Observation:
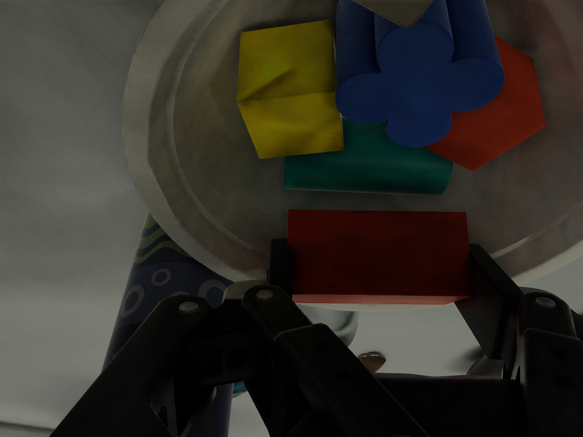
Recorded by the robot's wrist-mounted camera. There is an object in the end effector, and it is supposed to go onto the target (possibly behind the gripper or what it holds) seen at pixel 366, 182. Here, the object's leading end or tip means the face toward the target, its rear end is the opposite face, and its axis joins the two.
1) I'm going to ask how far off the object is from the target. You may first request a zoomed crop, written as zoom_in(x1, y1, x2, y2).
zoom_in(210, 100, 500, 390)
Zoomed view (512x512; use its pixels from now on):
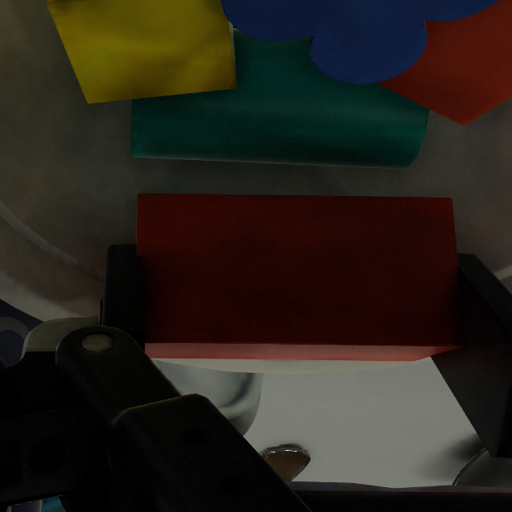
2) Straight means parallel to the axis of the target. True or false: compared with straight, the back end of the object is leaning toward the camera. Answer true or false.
false
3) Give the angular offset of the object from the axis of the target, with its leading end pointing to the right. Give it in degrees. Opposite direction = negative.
3
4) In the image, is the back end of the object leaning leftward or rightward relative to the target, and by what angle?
Leftward, 3°
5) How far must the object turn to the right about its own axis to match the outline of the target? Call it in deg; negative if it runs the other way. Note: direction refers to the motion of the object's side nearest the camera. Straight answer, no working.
0
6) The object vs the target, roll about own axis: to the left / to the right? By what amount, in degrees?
0°
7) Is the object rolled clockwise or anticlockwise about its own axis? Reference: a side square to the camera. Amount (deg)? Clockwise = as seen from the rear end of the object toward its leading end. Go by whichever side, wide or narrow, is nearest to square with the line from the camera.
10° clockwise
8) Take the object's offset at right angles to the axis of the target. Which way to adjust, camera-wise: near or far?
Near.
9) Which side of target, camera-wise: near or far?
Far.
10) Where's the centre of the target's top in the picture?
(275,144)
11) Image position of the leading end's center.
(282,214)
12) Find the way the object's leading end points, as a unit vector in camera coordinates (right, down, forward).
[0.01, -0.96, 0.26]
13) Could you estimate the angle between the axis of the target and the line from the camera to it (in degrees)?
46
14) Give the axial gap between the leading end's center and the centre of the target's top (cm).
1.1
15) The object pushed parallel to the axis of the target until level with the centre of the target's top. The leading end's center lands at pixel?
(278,174)
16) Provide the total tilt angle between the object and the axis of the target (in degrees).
24
